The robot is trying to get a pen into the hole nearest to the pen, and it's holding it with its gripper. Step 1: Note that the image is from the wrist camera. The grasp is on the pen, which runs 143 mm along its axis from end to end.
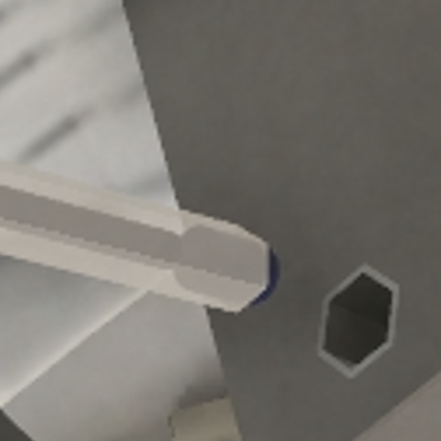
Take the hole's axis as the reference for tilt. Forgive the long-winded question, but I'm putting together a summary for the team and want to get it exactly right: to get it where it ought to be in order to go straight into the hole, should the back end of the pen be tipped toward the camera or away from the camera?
Away
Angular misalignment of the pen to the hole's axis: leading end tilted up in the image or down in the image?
Up
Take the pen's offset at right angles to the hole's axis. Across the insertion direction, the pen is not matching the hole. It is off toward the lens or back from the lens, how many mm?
Back from the lens, 7.5 mm.
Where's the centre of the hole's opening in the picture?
(357, 320)
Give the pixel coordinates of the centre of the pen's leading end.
(255, 273)
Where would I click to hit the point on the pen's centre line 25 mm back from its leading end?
(56, 220)
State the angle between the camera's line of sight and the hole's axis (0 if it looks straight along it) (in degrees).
49.4°
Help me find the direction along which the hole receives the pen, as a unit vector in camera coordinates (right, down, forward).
[0.81, 0.41, 0.41]
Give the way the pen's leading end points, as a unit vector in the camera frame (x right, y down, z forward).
[0.78, 0.27, 0.57]
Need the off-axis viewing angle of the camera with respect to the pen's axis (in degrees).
42.3°
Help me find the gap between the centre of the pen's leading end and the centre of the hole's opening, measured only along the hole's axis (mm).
6.2 mm
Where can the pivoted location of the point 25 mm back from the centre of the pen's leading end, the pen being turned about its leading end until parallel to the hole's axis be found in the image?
(41, 172)
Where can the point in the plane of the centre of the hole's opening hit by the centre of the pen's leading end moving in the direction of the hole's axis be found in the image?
(306, 297)
